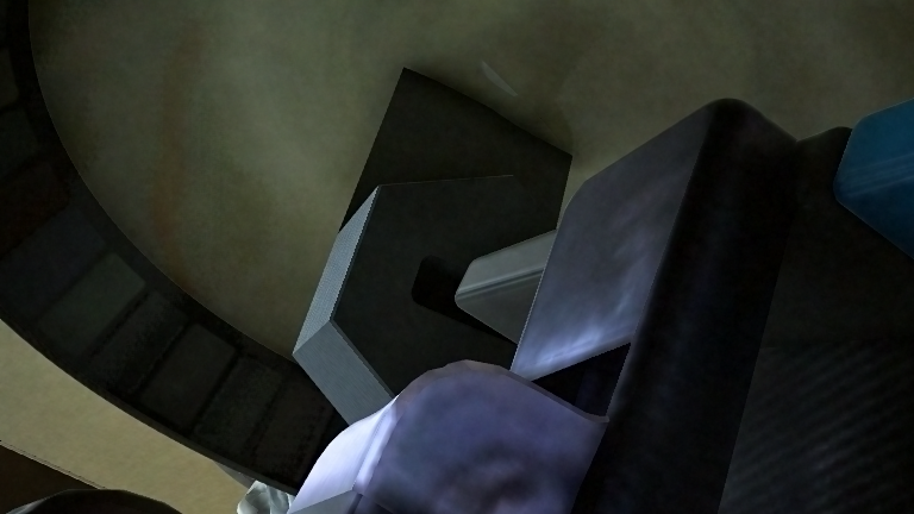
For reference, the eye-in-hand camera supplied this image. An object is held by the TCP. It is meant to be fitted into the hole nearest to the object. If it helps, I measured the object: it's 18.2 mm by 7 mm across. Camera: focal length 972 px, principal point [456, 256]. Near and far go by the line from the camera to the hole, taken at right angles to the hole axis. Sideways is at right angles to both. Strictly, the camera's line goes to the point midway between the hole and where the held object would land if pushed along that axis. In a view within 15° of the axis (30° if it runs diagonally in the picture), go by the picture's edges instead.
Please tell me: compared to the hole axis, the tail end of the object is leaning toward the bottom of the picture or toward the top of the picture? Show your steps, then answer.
Leading end at [518, 316]
50 mm back along its center line: [812, 252]
If it were straight, that would be at [783, 170]
The difference has a component of 84.8 px toward the bottom of the picture
At about 12.88 px/mm, that's 84.8 / 12.88 = 6.6 mm
Its tail end leans asin(6.6 / 50) = 8° that way, so its leading end points toward the top of the picture
Final answer: down

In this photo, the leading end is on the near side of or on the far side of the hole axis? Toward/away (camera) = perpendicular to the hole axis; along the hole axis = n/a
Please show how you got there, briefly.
Leading end at [518, 316], hole at [475, 300]
Gap along the axis ≈ 19.5 mm
Pushed straight in, it lands at [460, 348]
Its miss has a component of 36.8 px to the near side
Scale that way ≈ 6.28 px/mm
Offset = 36.8 / 6.28 = 5.9 mm
Final answer: near side

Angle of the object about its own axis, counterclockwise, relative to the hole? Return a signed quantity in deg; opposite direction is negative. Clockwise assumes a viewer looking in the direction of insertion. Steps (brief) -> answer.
Across its leading end, its midline runs from [506, 341] to [529, 292]
Matched to the hole, that would run from [509, 342] to [526, 291]
So it's rolled about 7° clockwise
Final answer: -7

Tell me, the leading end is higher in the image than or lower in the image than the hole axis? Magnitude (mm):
4.8 mm lower

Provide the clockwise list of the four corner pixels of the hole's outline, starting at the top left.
[424, 251], [539, 301], [525, 349], [408, 300]

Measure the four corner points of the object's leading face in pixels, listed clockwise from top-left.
[471, 255], [585, 328], [564, 377], [446, 303]

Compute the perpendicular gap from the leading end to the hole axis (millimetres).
7.5
